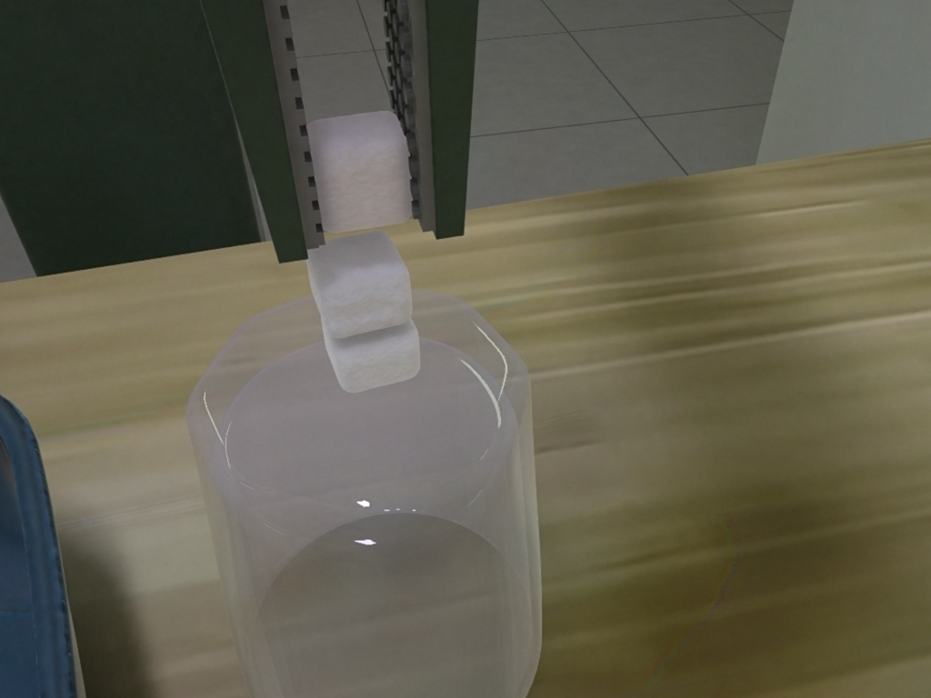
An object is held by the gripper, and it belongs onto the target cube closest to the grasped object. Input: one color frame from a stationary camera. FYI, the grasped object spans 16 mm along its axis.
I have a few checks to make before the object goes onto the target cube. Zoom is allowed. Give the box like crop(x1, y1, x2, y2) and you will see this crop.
crop(230, 90, 500, 360)
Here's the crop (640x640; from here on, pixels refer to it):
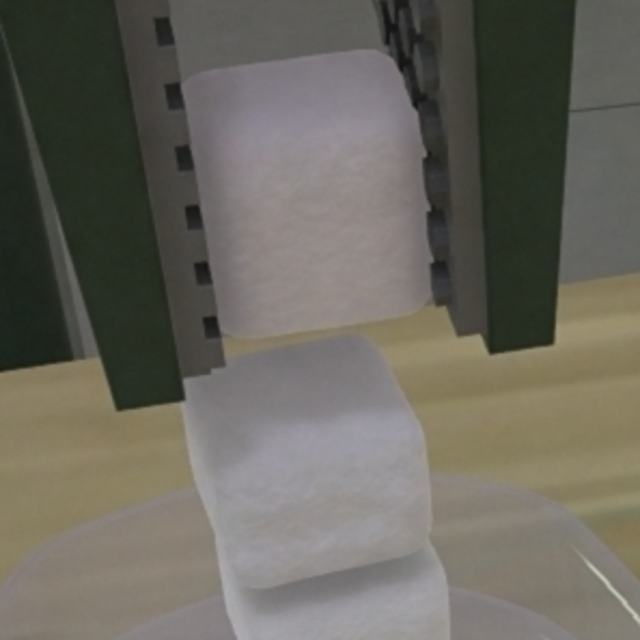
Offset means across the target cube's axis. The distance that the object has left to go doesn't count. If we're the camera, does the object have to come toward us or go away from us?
toward us
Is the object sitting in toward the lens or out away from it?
out
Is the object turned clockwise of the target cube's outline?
Yes.
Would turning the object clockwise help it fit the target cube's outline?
No.
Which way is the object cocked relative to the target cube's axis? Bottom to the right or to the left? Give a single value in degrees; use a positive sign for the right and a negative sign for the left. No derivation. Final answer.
0
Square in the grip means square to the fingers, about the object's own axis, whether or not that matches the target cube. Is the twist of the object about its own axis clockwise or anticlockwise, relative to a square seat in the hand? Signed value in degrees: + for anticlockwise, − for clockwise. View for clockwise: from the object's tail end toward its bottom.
1
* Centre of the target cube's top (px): (297, 390)
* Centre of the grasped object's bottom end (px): (317, 295)
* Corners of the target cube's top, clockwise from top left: (178, 356), (367, 318), (422, 425), (220, 469)
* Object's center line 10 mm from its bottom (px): (303, 172)
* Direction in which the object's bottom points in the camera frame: [0.01, 0.74, 0.67]
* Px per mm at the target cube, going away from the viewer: 7.7
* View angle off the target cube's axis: 55°
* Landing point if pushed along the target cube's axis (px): (326, 380)
